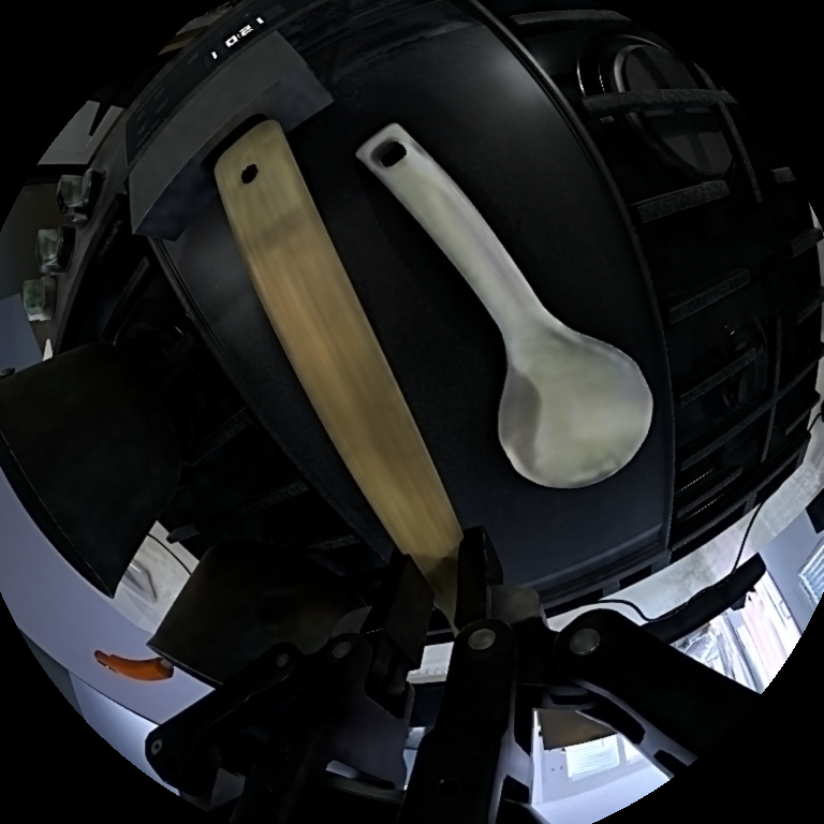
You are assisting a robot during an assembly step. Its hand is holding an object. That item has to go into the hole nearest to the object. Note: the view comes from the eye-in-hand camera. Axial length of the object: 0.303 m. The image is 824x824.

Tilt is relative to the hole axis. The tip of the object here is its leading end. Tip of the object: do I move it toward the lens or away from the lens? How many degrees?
Away from the lens, 5°
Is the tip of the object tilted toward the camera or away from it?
toward
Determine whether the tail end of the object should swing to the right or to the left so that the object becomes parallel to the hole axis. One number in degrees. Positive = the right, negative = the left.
0
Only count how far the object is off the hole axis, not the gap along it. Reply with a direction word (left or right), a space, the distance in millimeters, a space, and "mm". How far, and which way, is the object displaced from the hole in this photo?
right 3.6 mm
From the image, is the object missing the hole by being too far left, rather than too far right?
No
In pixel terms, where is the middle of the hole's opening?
(231, 143)
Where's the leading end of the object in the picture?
(243, 142)
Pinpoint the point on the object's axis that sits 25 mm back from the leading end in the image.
(262, 192)
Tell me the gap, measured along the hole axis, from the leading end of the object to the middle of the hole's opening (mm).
2.4 mm
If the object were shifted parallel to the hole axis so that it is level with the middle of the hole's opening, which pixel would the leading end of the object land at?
(241, 139)
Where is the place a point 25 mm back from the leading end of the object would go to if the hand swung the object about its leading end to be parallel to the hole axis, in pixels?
(261, 188)
